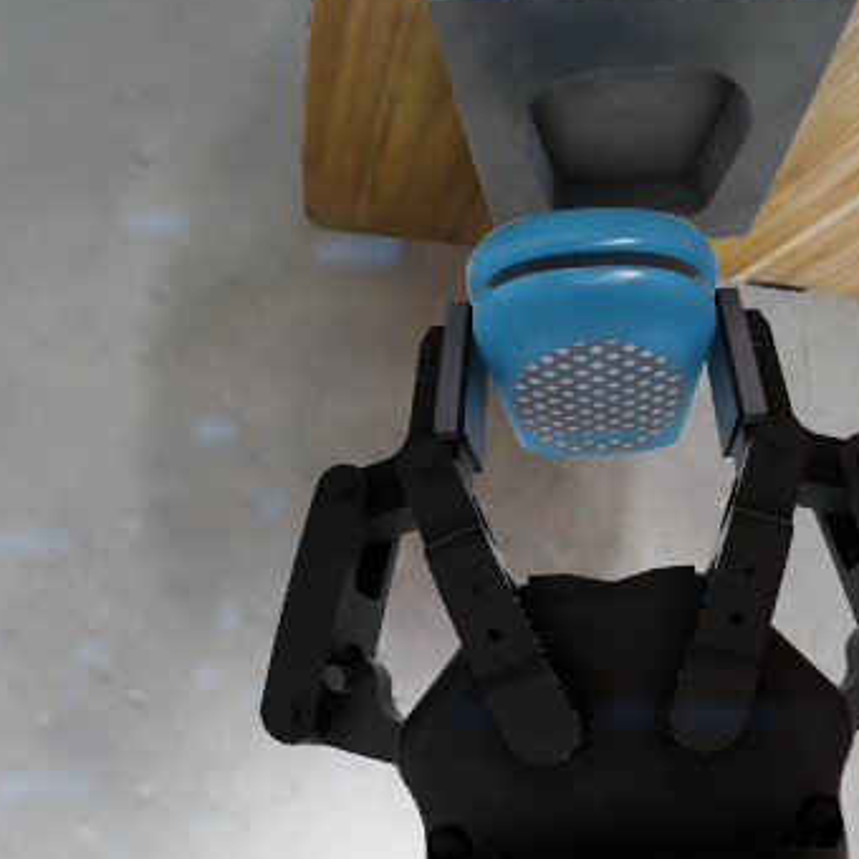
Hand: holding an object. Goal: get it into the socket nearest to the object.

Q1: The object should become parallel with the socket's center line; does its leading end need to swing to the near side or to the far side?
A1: near side

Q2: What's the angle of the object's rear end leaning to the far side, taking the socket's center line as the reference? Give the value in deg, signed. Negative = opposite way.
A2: -10.1

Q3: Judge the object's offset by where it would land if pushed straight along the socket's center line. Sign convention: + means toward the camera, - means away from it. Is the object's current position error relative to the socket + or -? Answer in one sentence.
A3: The error is -.

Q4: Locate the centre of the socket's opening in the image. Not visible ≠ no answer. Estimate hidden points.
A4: (634, 158)

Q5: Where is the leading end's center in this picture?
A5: (592, 298)

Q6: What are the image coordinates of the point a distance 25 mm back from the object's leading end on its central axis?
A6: (597, 389)

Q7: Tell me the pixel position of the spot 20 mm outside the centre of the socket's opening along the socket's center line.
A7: (641, 221)

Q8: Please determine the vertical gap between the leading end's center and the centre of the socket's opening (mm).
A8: 39.0 mm

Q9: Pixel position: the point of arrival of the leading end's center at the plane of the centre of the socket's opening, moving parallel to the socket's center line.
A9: (584, 168)
